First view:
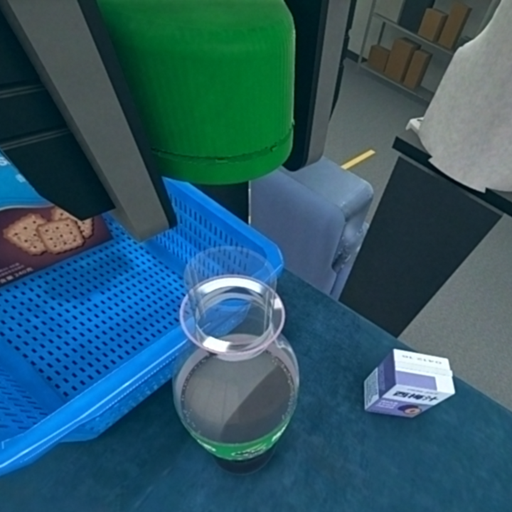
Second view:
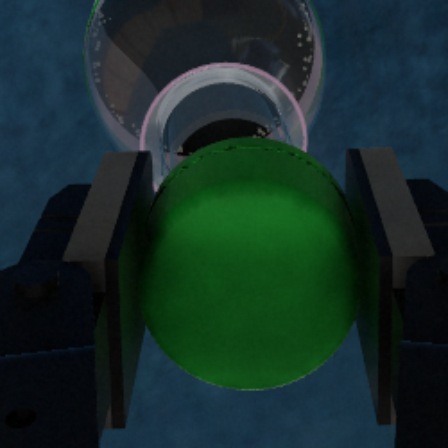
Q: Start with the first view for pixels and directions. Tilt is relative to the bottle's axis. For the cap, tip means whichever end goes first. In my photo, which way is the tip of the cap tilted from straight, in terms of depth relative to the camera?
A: Away from the camera
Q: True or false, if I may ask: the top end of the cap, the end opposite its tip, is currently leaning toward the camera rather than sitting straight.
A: True
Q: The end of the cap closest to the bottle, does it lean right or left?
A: It leans right.
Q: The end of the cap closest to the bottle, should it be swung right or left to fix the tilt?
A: It should be swung left.
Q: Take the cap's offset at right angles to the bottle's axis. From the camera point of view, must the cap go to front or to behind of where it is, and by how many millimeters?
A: To front, 3.4 mm
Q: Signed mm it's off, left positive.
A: 2.2 mm
